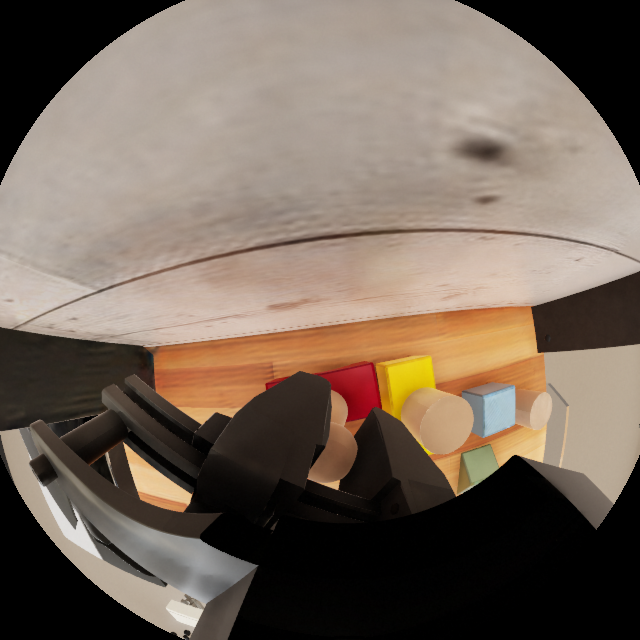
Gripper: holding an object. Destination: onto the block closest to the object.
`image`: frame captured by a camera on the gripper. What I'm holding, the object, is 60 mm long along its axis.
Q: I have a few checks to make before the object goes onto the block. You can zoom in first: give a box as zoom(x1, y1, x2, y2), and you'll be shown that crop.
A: zoom(240, 340, 430, 530)
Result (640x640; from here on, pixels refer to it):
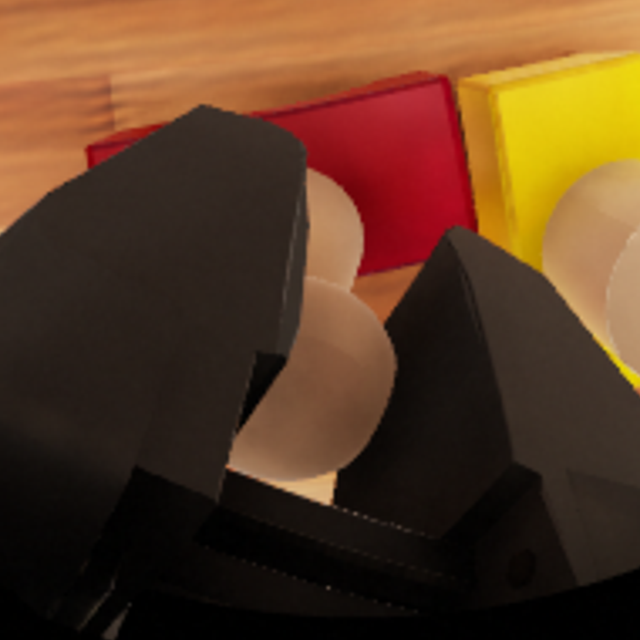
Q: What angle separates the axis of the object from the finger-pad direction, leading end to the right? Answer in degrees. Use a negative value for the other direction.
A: 1
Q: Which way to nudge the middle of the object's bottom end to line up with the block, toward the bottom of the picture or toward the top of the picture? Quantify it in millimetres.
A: 4.8 mm up
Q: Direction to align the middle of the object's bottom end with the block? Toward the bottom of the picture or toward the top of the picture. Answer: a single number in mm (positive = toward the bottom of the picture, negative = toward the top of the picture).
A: -4.8
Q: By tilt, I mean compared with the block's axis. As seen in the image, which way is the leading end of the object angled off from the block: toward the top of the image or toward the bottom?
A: top
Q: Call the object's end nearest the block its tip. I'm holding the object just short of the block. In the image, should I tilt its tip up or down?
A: Down
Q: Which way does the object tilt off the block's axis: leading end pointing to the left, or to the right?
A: left
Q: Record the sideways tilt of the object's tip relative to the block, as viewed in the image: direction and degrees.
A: Left, 2°
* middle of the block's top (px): [282, 204]
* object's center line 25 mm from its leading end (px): [285, 293]
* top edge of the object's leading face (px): [283, 164]
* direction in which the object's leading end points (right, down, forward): [0.01, 0.12, 0.99]
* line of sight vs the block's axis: 11 deg
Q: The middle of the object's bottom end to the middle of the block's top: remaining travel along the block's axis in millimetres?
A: Unclear from nearly end-on: probably 0 to 8 mm. A side view would help.
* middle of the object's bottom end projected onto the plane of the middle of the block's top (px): [284, 233]
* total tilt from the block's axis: 2 deg
